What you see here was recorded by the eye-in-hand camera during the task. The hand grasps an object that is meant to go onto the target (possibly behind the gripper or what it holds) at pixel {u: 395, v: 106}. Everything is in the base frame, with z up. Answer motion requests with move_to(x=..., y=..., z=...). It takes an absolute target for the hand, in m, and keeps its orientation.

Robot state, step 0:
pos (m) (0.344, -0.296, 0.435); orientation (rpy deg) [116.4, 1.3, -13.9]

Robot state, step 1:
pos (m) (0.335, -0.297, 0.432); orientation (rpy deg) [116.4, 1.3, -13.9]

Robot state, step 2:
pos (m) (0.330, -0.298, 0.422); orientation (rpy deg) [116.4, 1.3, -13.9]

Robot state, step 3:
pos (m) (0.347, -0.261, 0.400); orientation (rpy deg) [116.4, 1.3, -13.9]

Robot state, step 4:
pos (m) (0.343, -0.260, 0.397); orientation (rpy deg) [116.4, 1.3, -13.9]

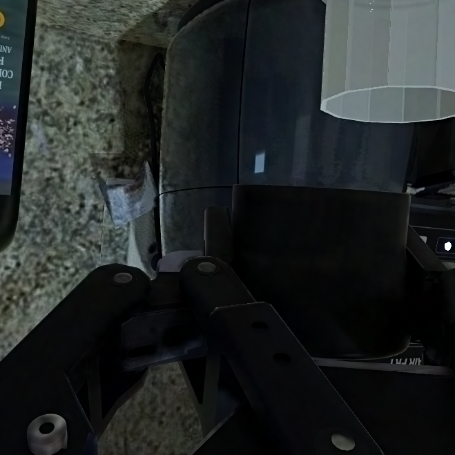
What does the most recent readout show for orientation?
[116.4, 1.3, -13.9]
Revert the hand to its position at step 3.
move_to(x=0.347, y=-0.261, z=0.400)
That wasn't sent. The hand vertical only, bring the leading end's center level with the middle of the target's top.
move_to(x=0.343, y=-0.260, z=0.373)
